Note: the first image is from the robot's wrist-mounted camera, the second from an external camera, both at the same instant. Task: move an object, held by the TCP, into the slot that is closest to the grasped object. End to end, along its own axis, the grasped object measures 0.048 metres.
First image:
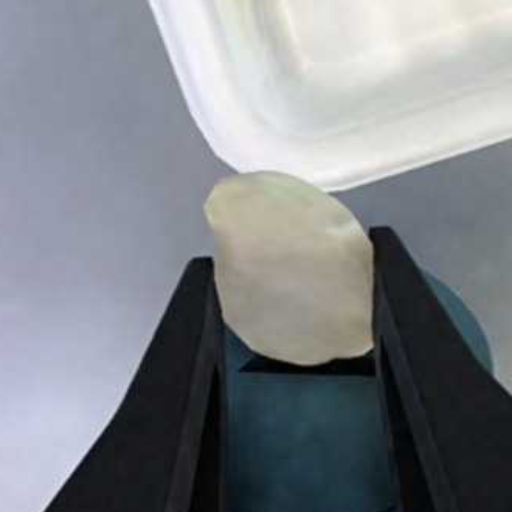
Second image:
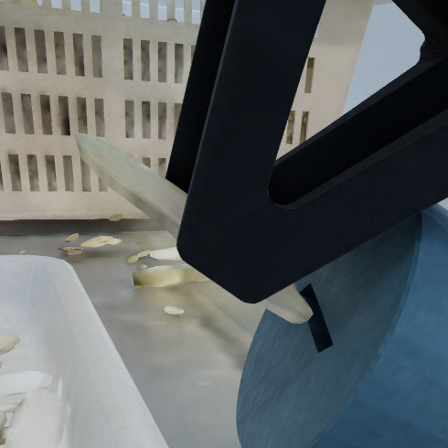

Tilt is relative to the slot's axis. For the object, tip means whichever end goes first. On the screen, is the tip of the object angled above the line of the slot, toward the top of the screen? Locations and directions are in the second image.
No
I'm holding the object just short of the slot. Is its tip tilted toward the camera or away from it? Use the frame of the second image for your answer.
Away from the camera.
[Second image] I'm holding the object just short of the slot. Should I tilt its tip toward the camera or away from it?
Toward the camera.
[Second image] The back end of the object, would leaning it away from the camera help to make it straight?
Yes
